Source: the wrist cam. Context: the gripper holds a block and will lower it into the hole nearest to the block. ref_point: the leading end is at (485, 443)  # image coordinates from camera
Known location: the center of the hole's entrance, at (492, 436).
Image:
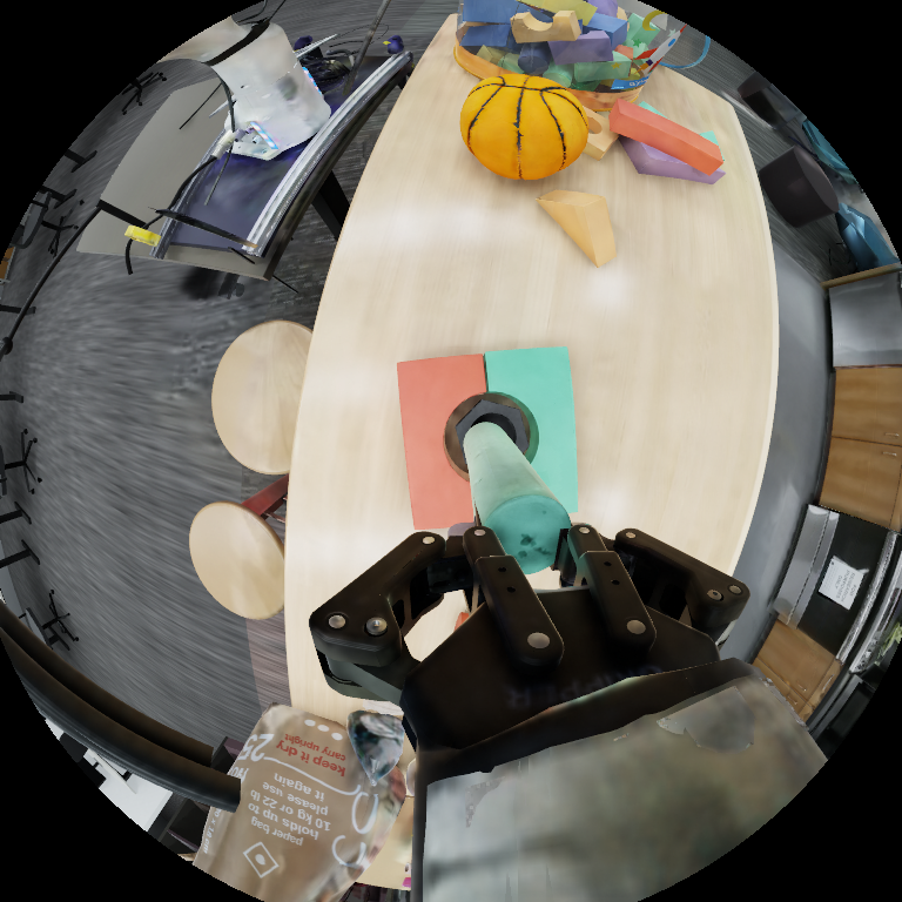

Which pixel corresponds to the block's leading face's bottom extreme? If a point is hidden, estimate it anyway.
(485, 465)
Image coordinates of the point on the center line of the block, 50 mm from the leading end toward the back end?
(493, 461)
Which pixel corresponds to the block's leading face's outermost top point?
(486, 421)
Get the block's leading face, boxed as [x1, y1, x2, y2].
[463, 421, 507, 465]
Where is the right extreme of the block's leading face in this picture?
(507, 443)
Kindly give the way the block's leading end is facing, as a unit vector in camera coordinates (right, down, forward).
[-0.01, -0.26, 0.97]
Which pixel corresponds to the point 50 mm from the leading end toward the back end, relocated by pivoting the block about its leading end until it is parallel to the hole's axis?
(491, 450)
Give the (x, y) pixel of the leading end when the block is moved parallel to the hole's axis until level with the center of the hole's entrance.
(484, 442)
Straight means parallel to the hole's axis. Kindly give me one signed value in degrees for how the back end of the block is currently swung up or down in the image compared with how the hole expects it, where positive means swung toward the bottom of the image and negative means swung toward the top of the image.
+8.6°
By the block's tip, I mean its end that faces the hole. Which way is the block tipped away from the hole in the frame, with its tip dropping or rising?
rising
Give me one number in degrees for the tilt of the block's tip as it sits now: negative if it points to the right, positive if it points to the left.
+1.9°
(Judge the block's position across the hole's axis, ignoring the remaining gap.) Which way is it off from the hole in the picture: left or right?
Left
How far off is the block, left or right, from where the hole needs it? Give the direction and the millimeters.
6.9 mm left
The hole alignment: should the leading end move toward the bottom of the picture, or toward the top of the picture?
up
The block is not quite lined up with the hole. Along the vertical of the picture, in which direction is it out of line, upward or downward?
Downward
